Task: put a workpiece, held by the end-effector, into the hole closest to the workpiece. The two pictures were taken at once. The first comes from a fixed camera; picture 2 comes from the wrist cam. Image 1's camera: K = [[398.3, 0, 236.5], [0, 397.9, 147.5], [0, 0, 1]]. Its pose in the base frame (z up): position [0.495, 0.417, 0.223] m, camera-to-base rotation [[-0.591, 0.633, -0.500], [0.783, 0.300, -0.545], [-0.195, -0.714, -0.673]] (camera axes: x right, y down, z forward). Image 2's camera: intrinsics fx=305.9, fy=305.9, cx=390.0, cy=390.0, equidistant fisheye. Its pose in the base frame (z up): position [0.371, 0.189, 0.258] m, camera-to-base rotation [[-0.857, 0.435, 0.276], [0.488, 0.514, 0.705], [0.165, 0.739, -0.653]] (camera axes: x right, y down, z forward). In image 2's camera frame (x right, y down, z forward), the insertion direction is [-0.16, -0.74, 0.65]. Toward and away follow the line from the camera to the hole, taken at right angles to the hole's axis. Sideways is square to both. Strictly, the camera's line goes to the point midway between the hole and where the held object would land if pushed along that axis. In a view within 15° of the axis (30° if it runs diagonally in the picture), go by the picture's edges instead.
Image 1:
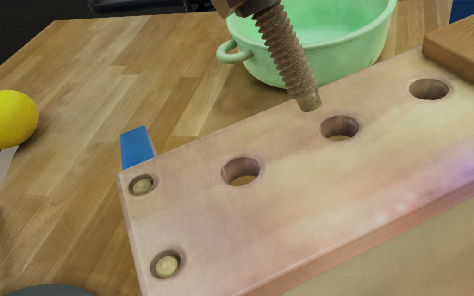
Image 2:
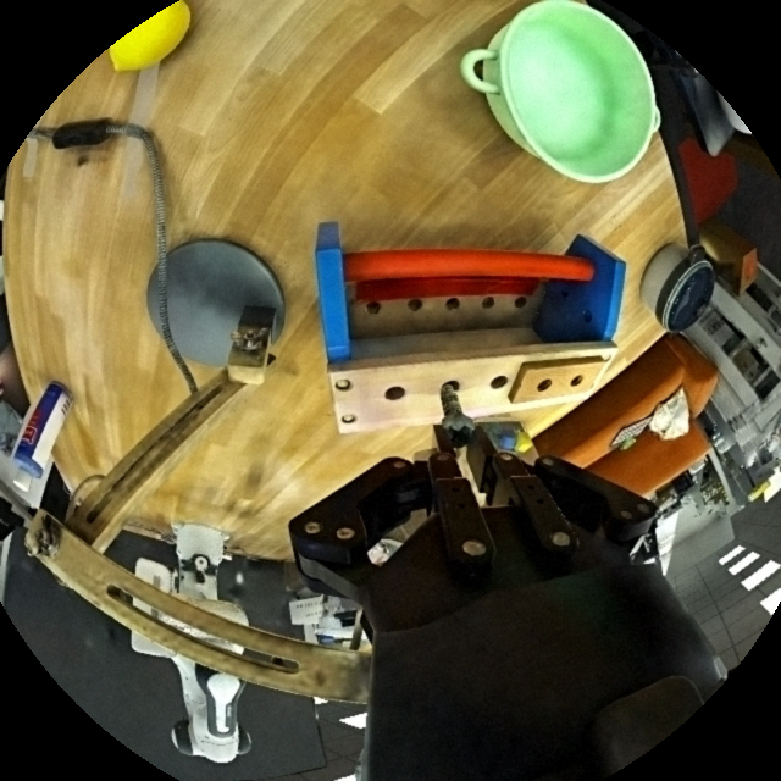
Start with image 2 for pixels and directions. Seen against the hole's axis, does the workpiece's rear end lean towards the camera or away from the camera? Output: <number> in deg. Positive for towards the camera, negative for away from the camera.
21
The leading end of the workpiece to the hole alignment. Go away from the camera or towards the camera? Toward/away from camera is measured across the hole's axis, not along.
Away
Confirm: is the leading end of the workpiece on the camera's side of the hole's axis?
Yes
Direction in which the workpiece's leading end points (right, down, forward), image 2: [0.03, -0.51, 0.86]
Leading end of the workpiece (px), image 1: [312, 106]
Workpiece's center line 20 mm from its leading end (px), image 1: [290, 60]
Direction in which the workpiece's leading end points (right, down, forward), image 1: [0.47, 0.77, 0.43]
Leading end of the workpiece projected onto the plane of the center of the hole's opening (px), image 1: [313, 122]
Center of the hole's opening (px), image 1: [338, 127]
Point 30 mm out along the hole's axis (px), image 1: [336, 58]
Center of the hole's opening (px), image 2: [450, 387]
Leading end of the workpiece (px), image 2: [447, 389]
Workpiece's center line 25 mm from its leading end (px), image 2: [452, 409]
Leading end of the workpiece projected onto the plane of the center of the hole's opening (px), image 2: [443, 381]
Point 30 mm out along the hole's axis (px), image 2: [463, 420]
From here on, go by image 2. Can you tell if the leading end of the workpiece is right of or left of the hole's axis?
Left
